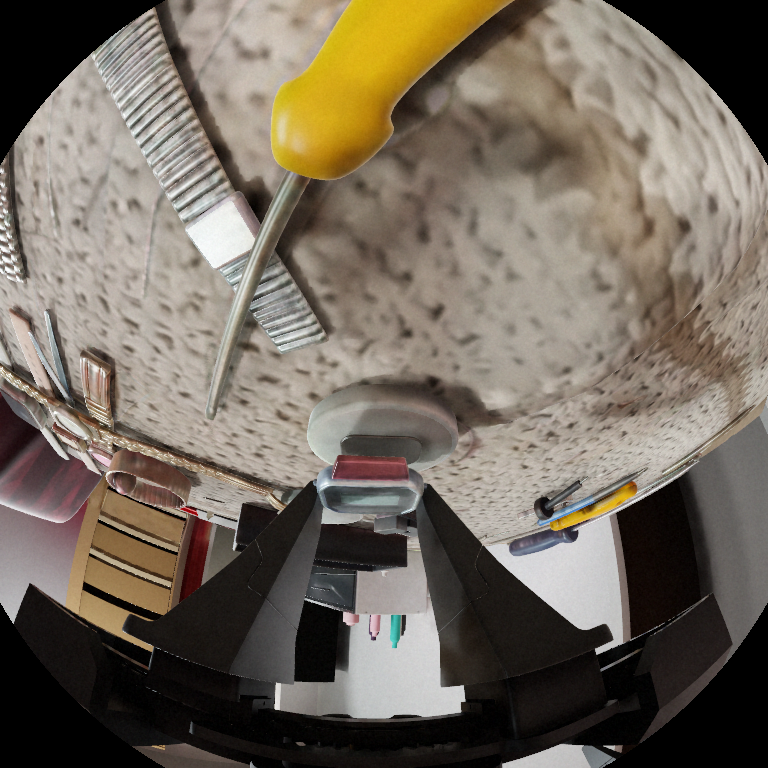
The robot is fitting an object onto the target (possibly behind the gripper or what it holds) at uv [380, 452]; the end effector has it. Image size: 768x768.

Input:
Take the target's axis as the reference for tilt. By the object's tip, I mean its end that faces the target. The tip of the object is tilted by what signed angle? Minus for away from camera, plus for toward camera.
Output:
-4.3°
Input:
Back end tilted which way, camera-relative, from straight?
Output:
Toward the camera.
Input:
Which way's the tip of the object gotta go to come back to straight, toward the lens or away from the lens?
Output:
Toward
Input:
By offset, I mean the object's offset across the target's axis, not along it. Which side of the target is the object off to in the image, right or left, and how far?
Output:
Left, 4 mm
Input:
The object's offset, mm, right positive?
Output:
-4 mm
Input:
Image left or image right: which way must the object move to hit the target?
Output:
Image right
